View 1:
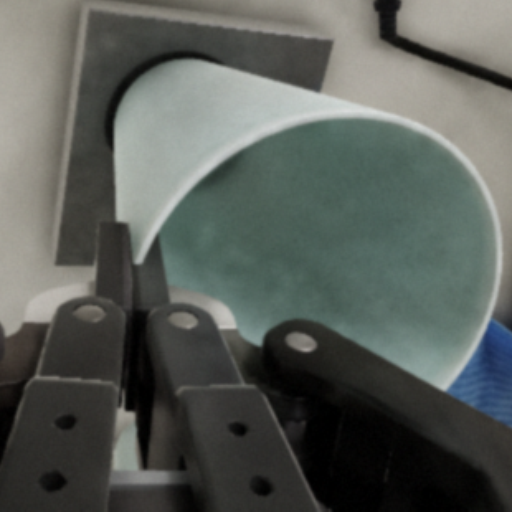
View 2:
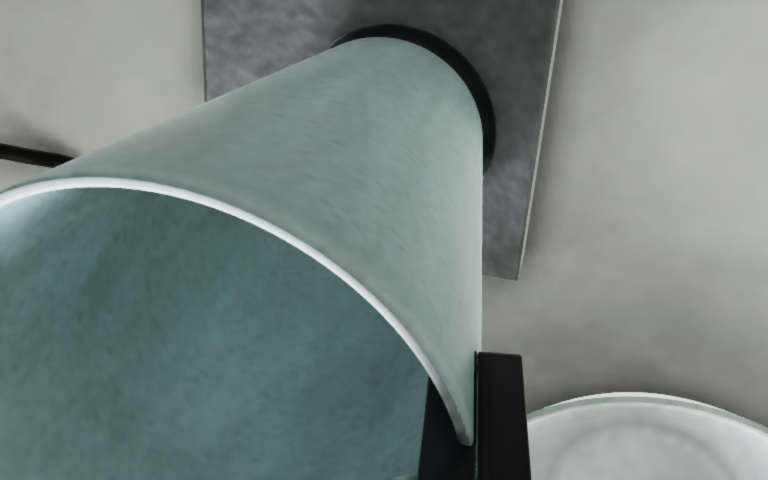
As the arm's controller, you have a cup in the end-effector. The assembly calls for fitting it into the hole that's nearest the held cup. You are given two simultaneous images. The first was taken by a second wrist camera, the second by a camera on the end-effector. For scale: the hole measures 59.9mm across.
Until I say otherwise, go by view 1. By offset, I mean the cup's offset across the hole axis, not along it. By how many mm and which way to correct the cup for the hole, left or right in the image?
0.9 mm left

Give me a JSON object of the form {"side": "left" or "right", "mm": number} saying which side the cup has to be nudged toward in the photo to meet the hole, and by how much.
{"side": "left", "mm": 0.9}

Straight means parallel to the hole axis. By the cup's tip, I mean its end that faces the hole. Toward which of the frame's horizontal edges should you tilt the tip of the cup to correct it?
Toward the top edge

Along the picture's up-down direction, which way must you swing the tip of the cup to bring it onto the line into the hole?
Upward
